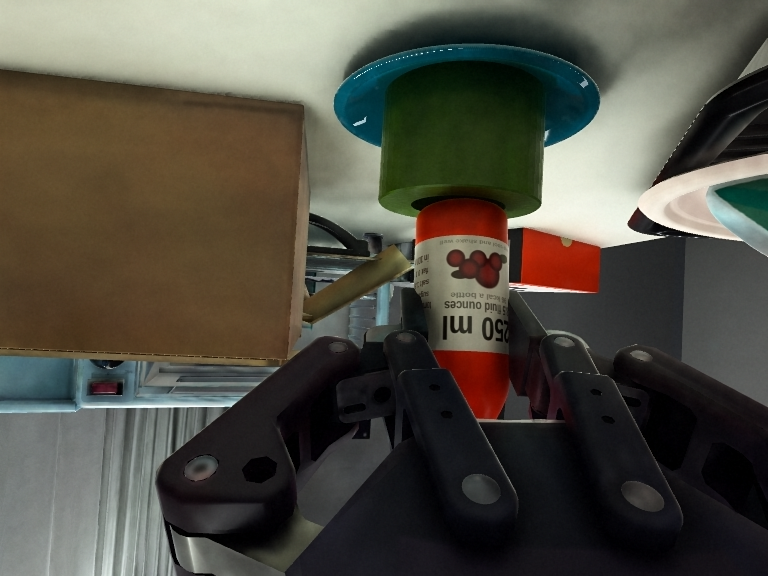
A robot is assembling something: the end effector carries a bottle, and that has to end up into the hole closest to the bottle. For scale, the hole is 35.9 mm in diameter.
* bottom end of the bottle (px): (461,212)
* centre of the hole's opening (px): (457,206)
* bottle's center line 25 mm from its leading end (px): (460,277)
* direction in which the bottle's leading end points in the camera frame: [0.04, -0.98, 0.20]
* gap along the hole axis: 2.9 mm
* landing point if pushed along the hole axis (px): (461,204)

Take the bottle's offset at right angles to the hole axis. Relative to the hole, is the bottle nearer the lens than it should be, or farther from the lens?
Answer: Nearer

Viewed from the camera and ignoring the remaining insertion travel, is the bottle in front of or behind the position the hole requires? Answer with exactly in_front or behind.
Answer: in_front

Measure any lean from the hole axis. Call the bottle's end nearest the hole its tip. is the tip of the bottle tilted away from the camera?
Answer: yes

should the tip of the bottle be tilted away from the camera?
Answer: no

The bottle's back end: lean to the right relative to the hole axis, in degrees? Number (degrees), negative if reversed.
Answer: 2.3

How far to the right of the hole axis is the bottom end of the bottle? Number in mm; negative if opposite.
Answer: 1.5

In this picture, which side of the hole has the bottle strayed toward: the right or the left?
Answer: It has strayed toward the right.
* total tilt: 9.8°
